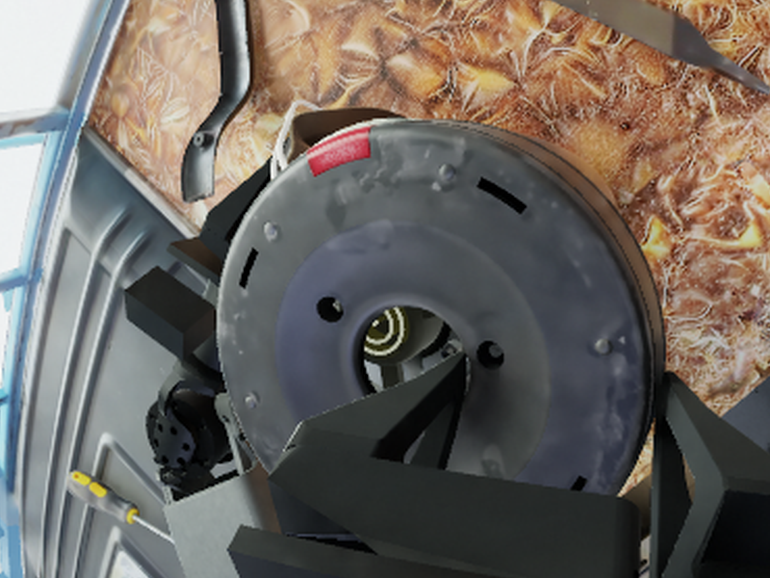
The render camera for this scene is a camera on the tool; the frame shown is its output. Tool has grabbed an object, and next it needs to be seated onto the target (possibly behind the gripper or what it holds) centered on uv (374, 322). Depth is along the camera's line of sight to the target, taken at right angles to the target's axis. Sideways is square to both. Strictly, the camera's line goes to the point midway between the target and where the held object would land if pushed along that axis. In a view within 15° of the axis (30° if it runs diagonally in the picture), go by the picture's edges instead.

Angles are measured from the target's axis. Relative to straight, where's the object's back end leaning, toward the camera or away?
It's leaning toward the camera.
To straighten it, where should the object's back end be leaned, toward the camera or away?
It should be leaned away from the camera.
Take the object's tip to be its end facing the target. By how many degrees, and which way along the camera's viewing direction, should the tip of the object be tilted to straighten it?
4° toward the camera
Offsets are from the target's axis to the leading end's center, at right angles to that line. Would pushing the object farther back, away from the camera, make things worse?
No
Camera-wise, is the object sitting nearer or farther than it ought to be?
nearer
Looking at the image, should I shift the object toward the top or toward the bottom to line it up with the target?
Shift it toward the top of the image.
